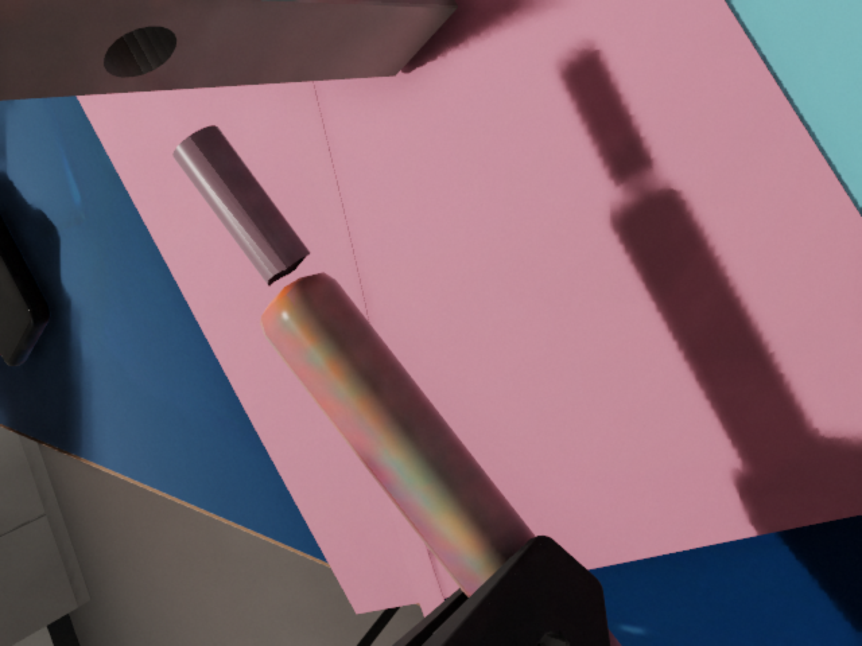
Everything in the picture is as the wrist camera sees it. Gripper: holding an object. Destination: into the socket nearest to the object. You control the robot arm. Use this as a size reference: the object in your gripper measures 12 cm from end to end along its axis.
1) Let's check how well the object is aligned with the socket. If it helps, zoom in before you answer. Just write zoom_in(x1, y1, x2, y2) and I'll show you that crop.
zoom_in(20, 0, 420, 400)
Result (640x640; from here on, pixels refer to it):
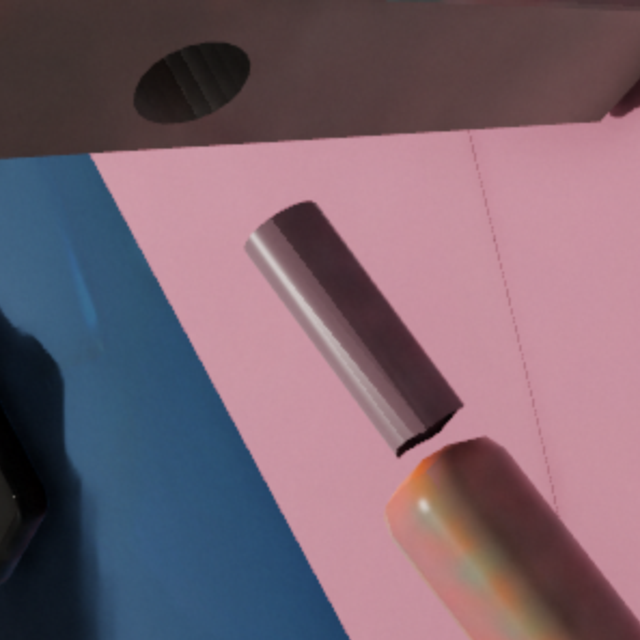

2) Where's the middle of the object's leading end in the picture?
[280, 226]

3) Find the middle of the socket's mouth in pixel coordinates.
[193, 84]

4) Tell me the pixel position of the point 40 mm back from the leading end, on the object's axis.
[518, 535]

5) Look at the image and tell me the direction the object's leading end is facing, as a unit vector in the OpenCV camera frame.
[-0.61, -0.79, -0.01]

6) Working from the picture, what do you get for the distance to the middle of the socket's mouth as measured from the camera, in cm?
13.4 cm

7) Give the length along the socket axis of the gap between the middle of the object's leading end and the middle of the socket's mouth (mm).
13 mm

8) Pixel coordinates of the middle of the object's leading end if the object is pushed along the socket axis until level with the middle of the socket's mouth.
[219, 117]

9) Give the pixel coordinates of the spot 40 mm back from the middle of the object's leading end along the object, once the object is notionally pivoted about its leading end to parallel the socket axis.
[467, 564]

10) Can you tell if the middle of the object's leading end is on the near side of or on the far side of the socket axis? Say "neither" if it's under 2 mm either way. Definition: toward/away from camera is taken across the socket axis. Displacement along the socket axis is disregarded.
Far side

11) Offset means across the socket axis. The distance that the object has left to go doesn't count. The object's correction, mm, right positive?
-1 mm

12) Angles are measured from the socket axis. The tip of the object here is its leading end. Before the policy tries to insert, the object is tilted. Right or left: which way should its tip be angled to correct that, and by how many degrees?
Right, 9 degrees

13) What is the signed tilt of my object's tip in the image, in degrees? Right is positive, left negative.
-9°

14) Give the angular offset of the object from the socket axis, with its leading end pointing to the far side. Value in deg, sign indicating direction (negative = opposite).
-5

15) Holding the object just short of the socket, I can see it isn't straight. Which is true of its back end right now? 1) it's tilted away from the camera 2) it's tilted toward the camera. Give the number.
1
